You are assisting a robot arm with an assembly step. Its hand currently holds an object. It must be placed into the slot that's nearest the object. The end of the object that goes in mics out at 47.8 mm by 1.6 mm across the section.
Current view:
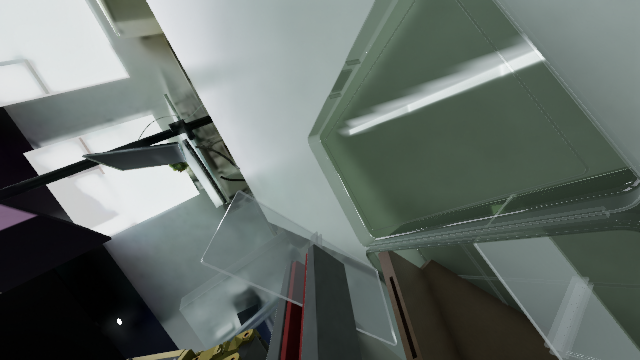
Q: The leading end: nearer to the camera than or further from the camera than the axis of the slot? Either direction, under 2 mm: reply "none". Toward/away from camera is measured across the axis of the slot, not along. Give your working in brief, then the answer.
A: Leading end at x=384, y=302, slot at x=401, y=311
Gap along the axis ≈ 11.9 mm
Pushed straight in, it lands at x=397, y=308
Its miss has a component of 4.5 px further from the camera
Scale that way ≈ 1.35 px/mm
Offset = 4.5 / 1.35 = 3.3 mm
Answer: further

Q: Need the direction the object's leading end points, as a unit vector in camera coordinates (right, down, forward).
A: [0.77, 0.53, 0.34]

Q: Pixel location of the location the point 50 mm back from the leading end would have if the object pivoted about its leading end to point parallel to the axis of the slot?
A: x=323, y=271

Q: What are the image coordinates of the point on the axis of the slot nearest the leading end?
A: x=388, y=305

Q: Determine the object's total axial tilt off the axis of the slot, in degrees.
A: 1 deg
